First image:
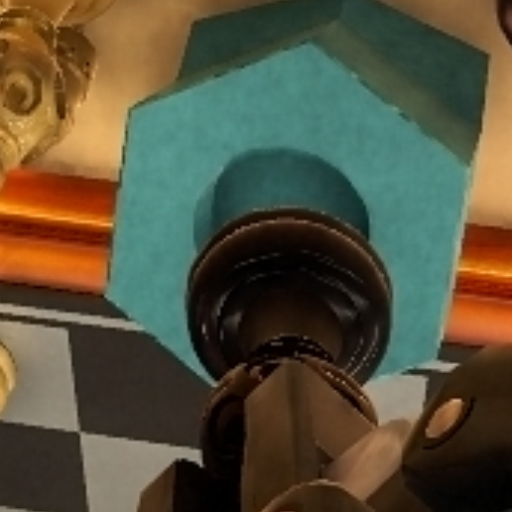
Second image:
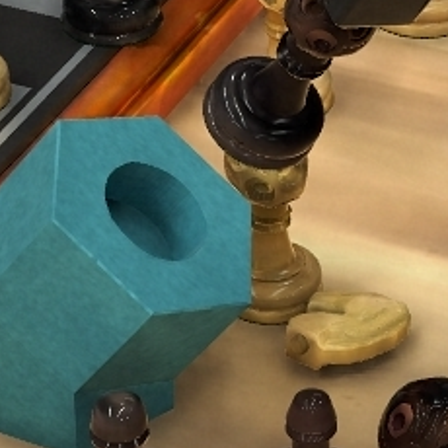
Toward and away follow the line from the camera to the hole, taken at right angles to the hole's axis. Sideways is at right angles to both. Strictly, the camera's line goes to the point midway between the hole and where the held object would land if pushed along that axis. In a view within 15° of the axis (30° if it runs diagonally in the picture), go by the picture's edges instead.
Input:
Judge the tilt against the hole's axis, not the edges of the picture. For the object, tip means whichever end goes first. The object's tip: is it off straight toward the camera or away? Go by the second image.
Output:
Away, by 10°.
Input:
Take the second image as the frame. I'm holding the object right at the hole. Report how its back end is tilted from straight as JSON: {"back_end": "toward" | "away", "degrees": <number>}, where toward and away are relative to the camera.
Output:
{"back_end": "toward", "degrees": 10}
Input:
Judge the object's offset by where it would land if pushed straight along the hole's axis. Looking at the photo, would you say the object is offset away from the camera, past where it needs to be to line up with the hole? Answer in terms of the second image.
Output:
No
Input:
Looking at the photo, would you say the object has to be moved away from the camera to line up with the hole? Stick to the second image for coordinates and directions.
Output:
Yes
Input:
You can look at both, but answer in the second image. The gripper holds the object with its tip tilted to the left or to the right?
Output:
The tip is tilted to the right.
